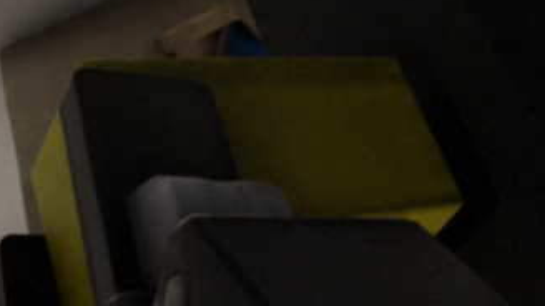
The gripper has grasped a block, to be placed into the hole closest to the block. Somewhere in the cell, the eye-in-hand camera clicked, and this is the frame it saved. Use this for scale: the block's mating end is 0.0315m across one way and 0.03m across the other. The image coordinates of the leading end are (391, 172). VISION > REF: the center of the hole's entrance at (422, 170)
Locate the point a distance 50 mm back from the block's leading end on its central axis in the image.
(135, 198)
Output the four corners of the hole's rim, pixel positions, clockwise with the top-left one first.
(424, 46), (504, 200), (420, 293), (355, 146)
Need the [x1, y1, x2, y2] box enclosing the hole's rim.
[355, 46, 504, 293]
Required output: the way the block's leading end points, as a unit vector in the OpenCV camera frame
[0.82, 0.01, 0.57]
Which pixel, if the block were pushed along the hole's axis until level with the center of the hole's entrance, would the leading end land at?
(420, 168)
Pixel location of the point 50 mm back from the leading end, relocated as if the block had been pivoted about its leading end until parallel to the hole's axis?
(128, 201)
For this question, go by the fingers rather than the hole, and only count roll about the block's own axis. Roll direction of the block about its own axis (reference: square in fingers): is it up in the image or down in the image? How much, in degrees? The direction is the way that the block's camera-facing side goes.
down, 8°
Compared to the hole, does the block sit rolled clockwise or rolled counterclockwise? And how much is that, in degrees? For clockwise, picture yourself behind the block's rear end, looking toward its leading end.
clockwise, 1°
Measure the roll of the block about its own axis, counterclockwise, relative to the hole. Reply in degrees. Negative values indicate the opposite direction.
-1
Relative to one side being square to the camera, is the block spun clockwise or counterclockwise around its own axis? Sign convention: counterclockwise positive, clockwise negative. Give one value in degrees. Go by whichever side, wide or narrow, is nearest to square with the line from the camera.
29
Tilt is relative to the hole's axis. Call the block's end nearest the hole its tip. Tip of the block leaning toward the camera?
No
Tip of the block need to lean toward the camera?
Yes
